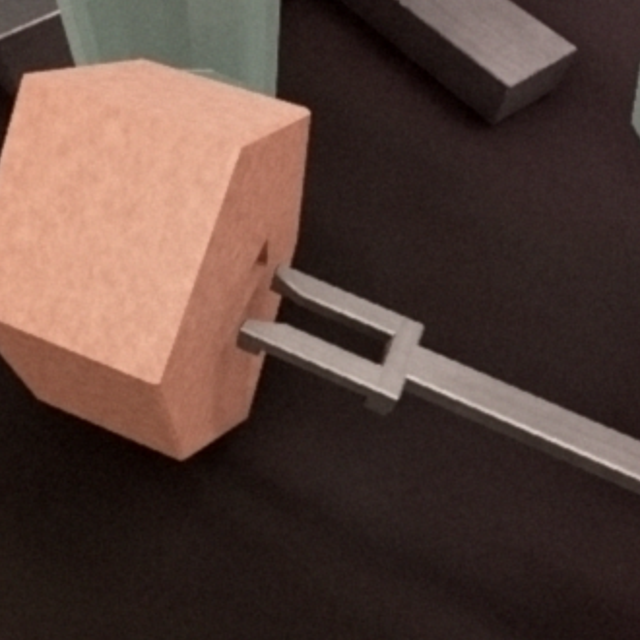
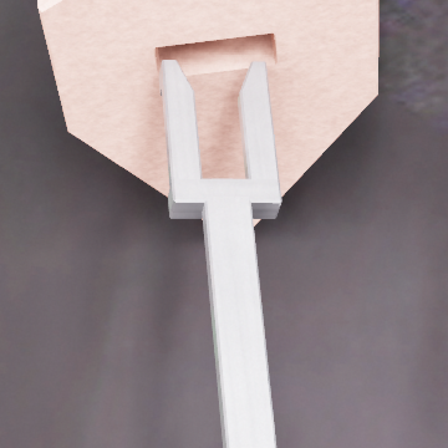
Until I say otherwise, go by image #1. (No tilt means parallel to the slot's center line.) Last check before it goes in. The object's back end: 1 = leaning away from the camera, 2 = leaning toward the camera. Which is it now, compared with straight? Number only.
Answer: 1
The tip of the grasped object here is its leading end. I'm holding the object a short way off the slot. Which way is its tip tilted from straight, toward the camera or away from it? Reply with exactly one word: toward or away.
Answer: toward
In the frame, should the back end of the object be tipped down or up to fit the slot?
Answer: up
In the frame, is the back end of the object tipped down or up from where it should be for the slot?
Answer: down
